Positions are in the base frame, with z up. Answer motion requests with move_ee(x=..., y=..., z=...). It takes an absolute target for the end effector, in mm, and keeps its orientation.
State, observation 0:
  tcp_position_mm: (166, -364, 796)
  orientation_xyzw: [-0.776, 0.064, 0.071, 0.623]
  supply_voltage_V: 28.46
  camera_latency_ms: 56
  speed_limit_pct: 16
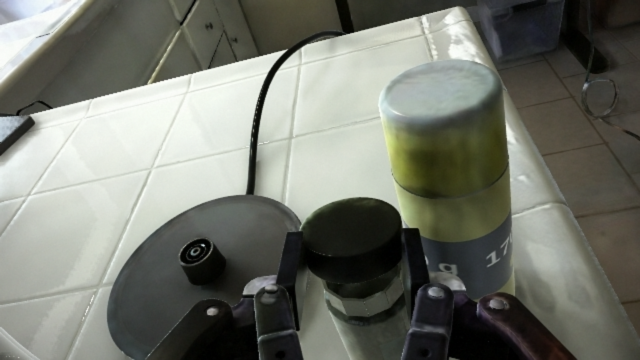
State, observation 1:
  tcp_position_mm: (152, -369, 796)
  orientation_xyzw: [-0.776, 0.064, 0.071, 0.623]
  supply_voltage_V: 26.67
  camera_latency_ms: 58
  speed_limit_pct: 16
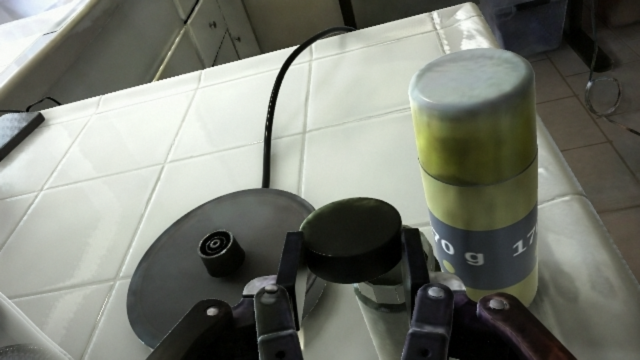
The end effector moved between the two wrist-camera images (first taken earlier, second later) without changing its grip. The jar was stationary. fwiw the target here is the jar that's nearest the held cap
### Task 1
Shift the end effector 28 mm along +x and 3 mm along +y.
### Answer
move_ee(x=180, y=-366, z=796)

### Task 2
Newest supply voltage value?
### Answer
26.67 V

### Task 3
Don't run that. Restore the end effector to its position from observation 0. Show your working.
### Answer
Now at (152, -369, 796)
Move by (14, 5, 0)
x: 152 + 14 = 166
y: -369 + 5 = -364
z: 796 + 0 = 796
Answer: move_ee(x=166, y=-364, z=796)
